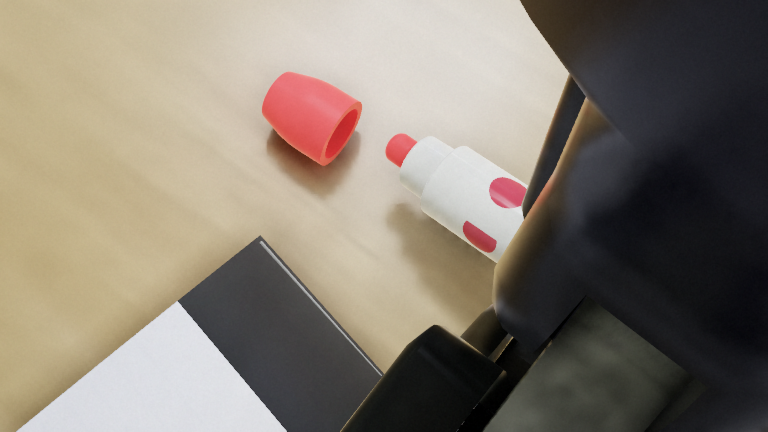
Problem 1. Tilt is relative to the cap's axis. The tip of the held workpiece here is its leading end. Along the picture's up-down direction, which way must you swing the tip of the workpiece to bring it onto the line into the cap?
Downward

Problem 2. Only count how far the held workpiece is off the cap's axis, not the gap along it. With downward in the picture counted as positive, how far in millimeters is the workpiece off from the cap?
-4.2 mm

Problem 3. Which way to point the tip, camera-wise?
Toward the camera.

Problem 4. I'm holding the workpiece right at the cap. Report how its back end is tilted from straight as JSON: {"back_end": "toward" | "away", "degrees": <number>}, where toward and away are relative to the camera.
{"back_end": "toward", "degrees": 12}

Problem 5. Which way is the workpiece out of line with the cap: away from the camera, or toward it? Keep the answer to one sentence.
It is out of line toward the camera.

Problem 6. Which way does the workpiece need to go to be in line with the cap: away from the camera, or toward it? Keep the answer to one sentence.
It needs to go away from the camera.
